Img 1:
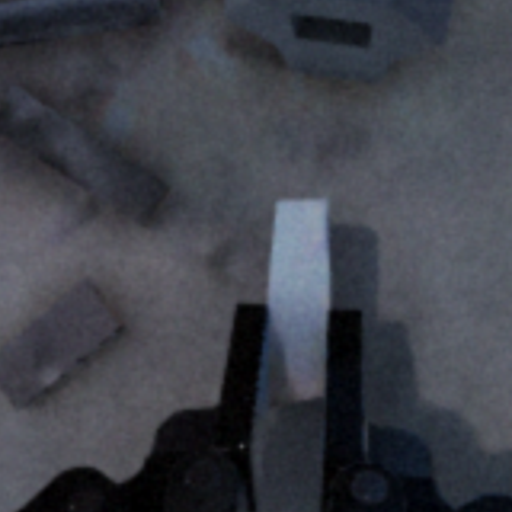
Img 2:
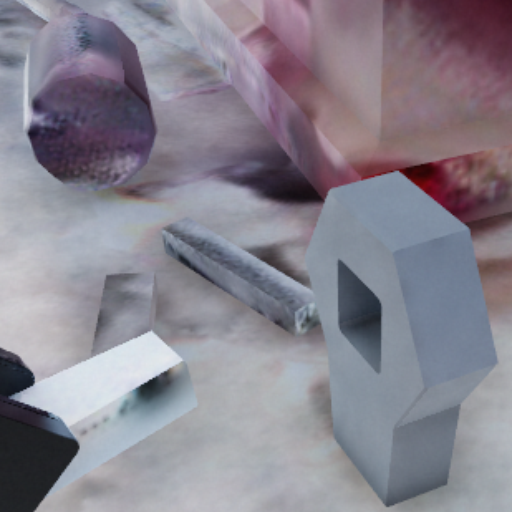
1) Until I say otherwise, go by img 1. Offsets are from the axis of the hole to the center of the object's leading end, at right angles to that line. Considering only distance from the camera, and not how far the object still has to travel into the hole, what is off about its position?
It is too close to the camera
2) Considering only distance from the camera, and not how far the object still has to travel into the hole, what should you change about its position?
Move it farther from the camera
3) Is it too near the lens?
Yes
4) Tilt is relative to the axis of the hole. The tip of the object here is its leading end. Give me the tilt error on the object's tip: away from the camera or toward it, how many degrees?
Toward the camera, 6°
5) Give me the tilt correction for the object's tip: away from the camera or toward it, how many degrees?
Away from the camera, 6°
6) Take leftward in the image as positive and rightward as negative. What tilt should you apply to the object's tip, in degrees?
-8°
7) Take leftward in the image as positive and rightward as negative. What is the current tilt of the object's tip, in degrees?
8°
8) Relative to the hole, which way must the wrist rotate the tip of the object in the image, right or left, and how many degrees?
Right, 8 degrees
